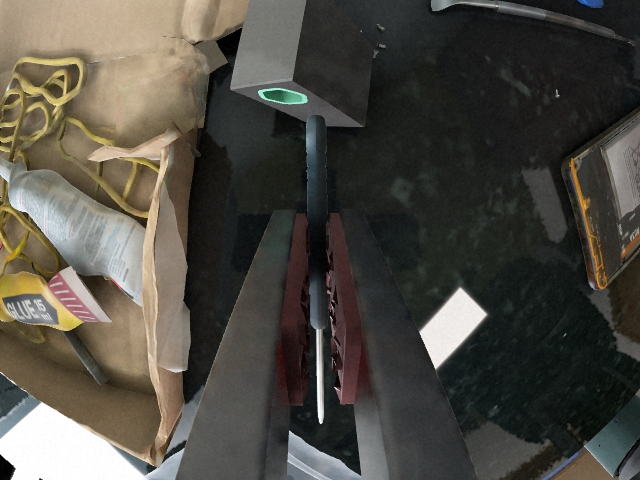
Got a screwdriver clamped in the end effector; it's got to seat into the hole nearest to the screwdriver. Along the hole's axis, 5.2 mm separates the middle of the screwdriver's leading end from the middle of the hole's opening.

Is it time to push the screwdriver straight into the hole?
No. Swing the screwdriver's tail end 8 deg to the left and 3 deg away from the viewer, pivoting on its leading end. Move the screwdriver 8.7 mm to the left and 4.3 mm away from the viewer. Then guide it straight in.
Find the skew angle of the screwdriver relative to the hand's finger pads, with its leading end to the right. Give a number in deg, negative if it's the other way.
0
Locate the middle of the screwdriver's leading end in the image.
x=316, y=116
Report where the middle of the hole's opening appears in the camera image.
x=283, y=96
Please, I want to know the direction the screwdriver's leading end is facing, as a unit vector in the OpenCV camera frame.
[-0.01, -0.99, -0.12]
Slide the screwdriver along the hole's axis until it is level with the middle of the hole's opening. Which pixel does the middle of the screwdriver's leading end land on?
x=318, y=96
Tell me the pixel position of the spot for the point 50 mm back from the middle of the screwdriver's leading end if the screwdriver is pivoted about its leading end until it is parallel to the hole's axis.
x=291, y=316
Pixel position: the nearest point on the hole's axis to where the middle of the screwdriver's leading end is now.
x=280, y=115
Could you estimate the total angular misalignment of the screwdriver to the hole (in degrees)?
8 deg
